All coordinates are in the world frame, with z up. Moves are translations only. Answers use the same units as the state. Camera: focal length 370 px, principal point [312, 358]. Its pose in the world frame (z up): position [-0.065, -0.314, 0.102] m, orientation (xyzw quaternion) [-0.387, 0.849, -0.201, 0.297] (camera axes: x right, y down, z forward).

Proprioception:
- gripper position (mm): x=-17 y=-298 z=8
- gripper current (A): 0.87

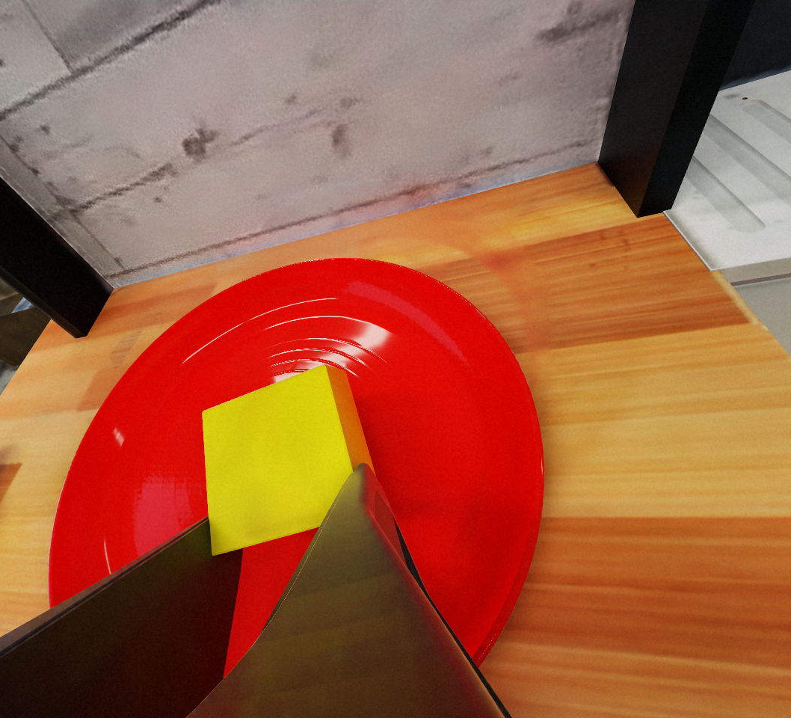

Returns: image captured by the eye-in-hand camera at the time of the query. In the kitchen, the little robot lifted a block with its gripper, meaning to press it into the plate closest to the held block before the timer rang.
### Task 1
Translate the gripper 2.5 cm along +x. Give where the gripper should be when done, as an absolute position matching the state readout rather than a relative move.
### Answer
x=8 y=-298 z=8
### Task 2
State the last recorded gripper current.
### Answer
0.87 A
